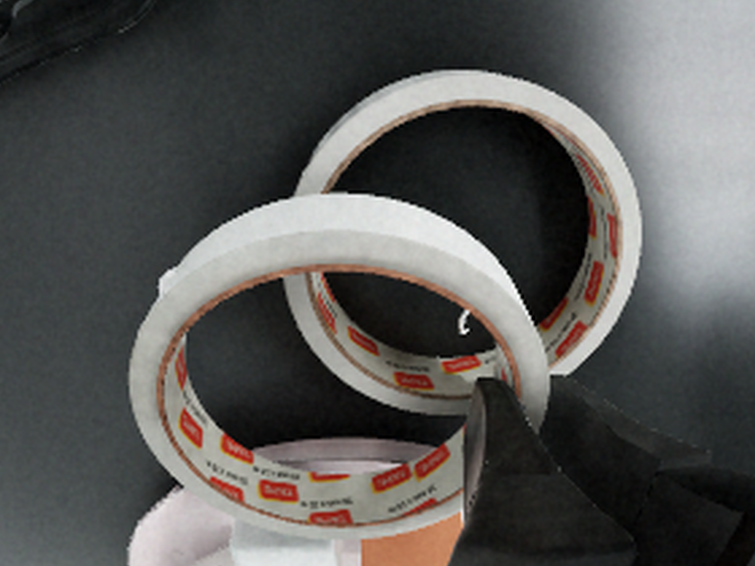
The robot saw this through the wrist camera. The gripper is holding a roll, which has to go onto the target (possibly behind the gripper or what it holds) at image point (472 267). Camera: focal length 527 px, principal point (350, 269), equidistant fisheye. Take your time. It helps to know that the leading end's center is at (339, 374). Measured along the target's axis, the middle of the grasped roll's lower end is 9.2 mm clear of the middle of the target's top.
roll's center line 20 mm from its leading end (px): (338, 434)
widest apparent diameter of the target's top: 367 px
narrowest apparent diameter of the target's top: 334 px
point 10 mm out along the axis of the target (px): (481, 286)
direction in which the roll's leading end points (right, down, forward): [-0.01, -0.47, 0.88]
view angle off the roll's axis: 40°
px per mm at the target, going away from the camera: 3.8
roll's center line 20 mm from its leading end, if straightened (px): (336, 429)
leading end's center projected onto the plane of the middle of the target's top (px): (340, 353)
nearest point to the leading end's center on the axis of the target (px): (480, 284)

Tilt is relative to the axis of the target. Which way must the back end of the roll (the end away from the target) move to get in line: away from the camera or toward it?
Toward it

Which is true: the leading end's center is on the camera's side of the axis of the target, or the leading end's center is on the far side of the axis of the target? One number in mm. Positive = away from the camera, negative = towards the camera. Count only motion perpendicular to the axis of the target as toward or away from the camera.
18
